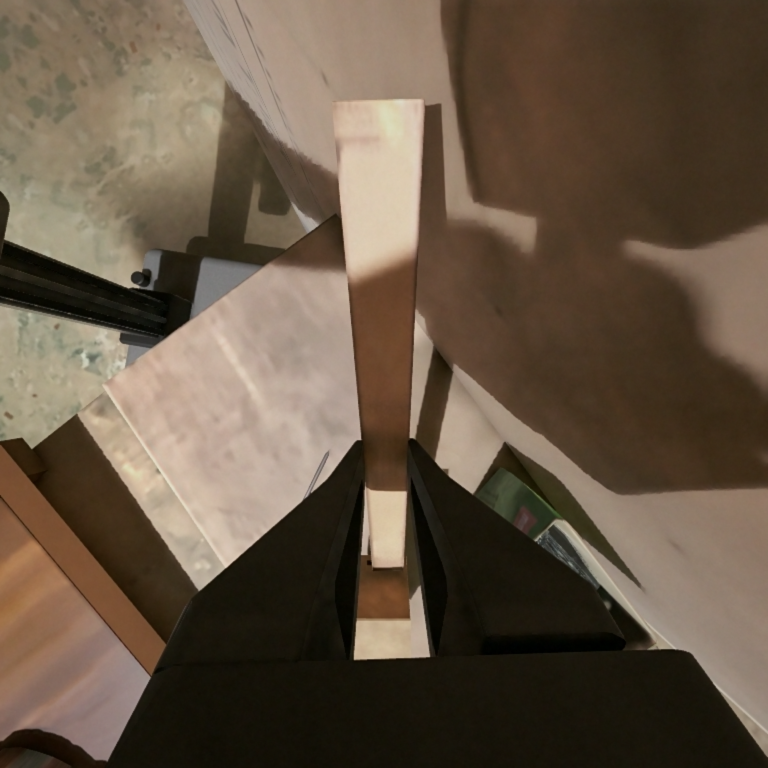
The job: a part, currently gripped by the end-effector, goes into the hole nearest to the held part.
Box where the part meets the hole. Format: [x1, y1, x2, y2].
[300, 440, 470, 610]
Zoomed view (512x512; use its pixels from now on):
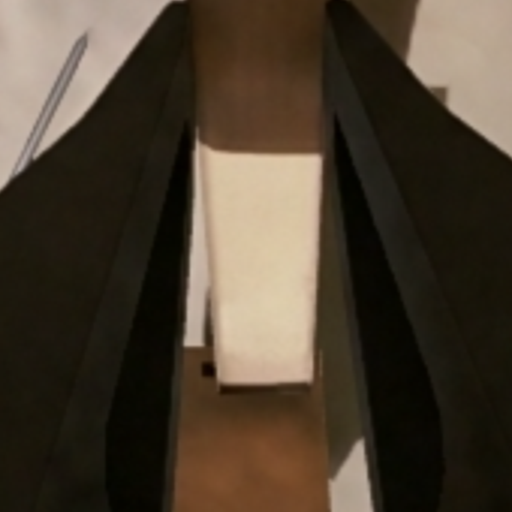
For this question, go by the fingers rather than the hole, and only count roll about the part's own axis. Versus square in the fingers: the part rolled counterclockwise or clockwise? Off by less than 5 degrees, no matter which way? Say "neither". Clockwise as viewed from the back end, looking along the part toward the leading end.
neither
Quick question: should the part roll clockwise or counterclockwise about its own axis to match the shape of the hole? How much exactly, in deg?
clockwise, 1 degree
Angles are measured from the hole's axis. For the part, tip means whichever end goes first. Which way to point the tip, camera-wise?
Toward the camera.
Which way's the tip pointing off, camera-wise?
Away from the camera.
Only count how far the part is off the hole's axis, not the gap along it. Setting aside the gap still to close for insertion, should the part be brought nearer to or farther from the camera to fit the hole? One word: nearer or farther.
farther
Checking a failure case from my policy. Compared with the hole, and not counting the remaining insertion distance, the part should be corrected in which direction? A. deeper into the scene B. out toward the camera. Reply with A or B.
A
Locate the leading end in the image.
(265, 390)
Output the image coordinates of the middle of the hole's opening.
(247, 369)
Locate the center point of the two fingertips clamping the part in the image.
(257, 33)
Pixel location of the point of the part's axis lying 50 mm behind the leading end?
(262, 252)
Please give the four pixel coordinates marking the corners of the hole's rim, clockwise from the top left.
(200, 362), (296, 361), (296, 377), (198, 377)
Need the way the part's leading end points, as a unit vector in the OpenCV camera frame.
[0.02, 0.82, 0.57]
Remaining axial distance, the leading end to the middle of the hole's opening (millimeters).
3 mm
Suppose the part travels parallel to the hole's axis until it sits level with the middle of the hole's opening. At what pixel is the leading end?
(265, 403)
